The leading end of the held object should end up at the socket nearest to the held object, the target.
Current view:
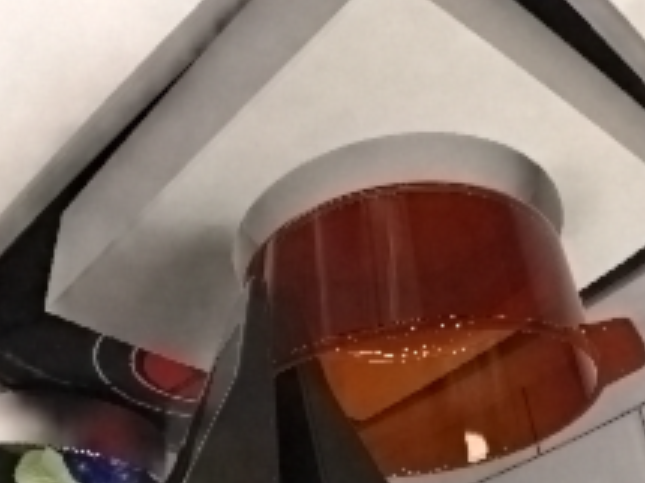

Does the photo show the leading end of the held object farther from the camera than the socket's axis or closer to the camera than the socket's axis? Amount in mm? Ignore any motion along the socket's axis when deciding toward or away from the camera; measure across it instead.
farther, 7 mm
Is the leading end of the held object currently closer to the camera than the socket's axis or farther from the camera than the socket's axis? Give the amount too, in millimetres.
farther, 7 mm
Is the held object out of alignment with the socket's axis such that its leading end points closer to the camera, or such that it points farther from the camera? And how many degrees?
closer, 2.3°
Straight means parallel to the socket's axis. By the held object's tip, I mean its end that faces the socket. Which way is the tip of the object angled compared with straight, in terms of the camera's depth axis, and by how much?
Toward the camera, 2.3°
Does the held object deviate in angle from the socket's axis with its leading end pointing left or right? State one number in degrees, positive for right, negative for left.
1.8
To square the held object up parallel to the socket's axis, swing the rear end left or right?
right
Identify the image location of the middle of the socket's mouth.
(401,253)
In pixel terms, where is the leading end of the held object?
(403,277)
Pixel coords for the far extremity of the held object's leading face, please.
(415,347)
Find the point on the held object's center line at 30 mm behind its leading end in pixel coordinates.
(417,384)
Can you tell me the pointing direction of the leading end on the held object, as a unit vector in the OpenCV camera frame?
[-0.03, -0.68, 0.73]
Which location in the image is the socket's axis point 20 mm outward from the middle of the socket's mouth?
(412,320)
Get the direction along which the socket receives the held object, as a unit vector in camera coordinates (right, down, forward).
[-0.06, -0.64, 0.76]
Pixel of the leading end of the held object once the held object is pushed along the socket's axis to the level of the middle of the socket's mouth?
(401,268)
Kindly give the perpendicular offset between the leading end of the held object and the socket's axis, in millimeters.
7 mm
